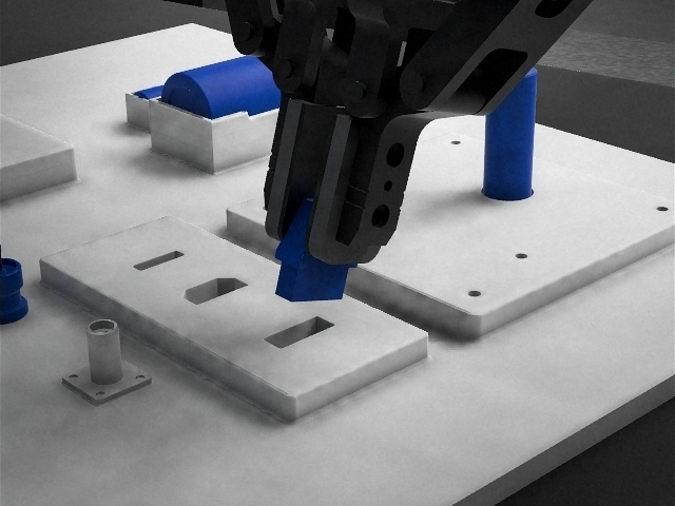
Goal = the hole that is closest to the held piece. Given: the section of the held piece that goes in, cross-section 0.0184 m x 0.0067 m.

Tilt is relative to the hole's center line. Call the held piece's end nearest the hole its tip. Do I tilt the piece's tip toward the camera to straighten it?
No.
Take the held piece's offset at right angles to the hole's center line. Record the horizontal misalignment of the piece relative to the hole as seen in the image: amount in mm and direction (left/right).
2.8 mm right
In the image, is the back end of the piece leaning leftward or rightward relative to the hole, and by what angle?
Rightward, 12.9°
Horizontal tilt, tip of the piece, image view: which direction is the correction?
Right
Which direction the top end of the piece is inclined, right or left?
It is inclined to the right.
